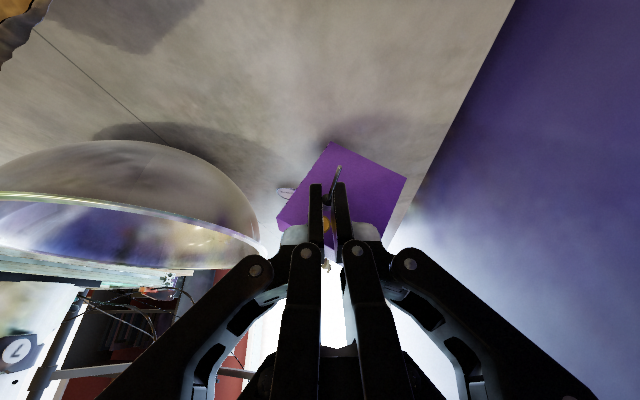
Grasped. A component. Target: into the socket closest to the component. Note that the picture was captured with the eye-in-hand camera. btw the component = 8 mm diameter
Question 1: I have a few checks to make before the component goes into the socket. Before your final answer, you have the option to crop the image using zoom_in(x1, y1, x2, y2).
zoom_in(270, 160, 370, 260)
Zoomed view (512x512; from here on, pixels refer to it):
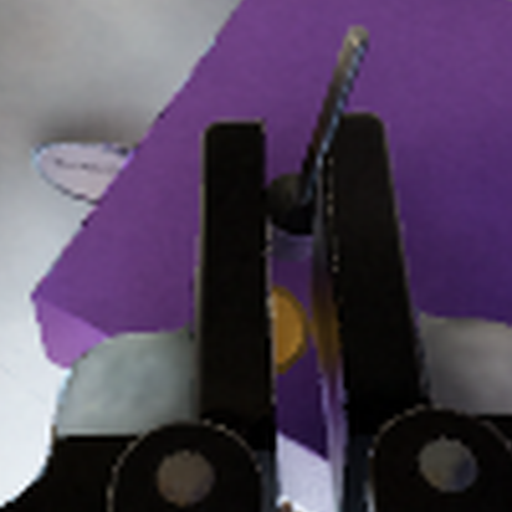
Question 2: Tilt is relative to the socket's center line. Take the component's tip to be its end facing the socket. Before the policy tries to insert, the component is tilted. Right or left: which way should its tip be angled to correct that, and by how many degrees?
Right, 2 degrees
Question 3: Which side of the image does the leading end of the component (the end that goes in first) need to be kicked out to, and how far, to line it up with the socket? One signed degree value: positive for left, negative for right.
-2°
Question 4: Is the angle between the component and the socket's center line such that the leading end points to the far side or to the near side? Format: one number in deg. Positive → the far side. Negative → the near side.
-2
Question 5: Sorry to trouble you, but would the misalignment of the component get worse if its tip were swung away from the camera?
No
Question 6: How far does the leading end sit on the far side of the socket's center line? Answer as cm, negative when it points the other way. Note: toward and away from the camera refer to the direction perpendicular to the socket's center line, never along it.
0.51
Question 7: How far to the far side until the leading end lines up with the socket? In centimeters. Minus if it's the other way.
-0.51
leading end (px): [287, 235]
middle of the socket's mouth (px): [261, 328]
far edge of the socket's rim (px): [271, 291]
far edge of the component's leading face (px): [295, 210]
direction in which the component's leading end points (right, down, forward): [-0.13, 0.48, 0.87]
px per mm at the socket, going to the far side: 7.3
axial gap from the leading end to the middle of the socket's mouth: 1.75 cm
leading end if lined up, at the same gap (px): [276, 274]
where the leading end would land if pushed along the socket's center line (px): [271, 292]
